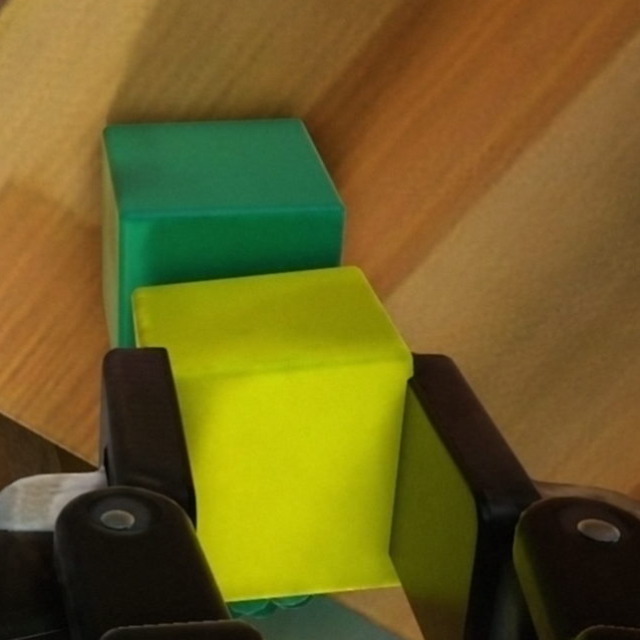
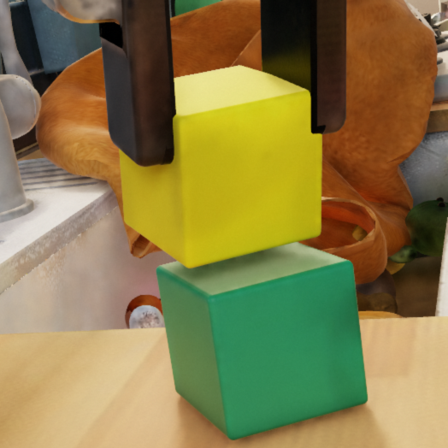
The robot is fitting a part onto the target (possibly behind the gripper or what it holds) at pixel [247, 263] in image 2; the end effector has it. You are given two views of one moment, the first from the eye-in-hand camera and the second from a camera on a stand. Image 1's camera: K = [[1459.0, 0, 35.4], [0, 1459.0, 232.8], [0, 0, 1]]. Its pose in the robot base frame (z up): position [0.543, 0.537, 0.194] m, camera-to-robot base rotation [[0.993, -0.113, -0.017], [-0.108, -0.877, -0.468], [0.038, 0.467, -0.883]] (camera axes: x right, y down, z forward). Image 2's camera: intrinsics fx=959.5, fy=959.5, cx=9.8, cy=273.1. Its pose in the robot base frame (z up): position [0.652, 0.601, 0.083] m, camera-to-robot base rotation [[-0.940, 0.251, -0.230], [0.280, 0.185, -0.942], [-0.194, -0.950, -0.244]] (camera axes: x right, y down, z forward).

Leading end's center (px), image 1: (252, 379)
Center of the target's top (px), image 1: (229, 309)
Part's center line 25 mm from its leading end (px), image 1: (281, 468)
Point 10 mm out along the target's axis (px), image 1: (242, 349)
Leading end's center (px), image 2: (218, 230)
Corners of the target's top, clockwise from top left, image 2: (154, 265), (280, 234), (353, 260), (209, 297)
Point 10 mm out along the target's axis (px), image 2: (241, 214)
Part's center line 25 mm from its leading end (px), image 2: (214, 110)
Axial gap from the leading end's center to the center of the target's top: 6 mm
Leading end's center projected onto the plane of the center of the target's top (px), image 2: (222, 258)
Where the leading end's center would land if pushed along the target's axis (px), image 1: (244, 353)
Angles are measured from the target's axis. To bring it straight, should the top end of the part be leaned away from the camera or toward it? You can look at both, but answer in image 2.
Lean it 8 degrees away from the camera.
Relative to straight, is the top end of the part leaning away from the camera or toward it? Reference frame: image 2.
It leans 8 degrees toward the camera.
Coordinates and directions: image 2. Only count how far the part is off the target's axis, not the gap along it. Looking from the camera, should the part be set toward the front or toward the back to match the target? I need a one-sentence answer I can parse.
It should be set toward the front.
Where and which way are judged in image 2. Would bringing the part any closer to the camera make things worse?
No
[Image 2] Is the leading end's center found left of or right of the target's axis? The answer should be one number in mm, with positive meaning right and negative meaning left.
-5
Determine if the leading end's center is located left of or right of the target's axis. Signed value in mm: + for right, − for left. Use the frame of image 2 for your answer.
-5
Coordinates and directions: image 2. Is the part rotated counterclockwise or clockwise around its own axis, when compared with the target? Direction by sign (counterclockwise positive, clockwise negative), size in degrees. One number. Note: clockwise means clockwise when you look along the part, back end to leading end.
5
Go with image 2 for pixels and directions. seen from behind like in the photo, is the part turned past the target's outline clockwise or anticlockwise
anticlockwise
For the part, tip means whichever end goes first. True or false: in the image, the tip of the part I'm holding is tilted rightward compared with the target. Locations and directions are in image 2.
False
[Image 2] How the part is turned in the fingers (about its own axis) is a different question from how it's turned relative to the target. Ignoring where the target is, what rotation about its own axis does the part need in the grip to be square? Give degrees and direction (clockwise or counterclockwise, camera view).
8° clockwise
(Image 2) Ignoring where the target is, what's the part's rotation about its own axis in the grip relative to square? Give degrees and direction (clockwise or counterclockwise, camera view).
8° counterclockwise
